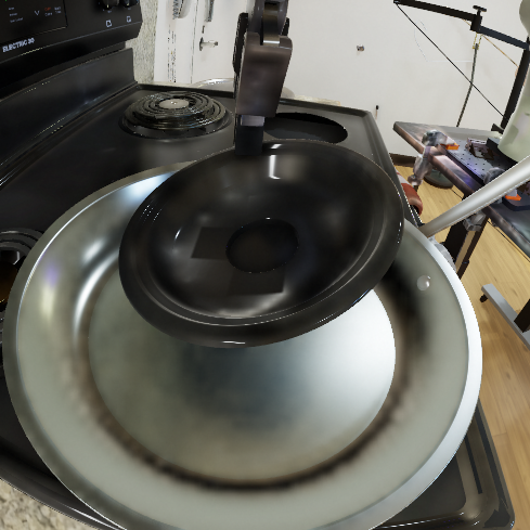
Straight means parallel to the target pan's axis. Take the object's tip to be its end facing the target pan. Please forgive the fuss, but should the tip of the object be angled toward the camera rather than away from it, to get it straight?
Yes
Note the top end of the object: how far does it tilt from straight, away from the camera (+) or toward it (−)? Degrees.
-2°
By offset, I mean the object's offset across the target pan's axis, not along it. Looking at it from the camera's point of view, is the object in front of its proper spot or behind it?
behind
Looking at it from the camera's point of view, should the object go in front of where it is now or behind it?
front
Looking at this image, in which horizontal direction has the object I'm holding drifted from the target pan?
To the right.
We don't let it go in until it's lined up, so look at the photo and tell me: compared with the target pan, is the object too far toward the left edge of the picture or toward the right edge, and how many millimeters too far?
Toward the right edge, 12.9 mm
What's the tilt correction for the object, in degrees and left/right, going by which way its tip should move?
15° left
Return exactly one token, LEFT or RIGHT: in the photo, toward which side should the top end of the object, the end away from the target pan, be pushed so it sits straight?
RIGHT
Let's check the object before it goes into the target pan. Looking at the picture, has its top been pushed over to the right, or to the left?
Left
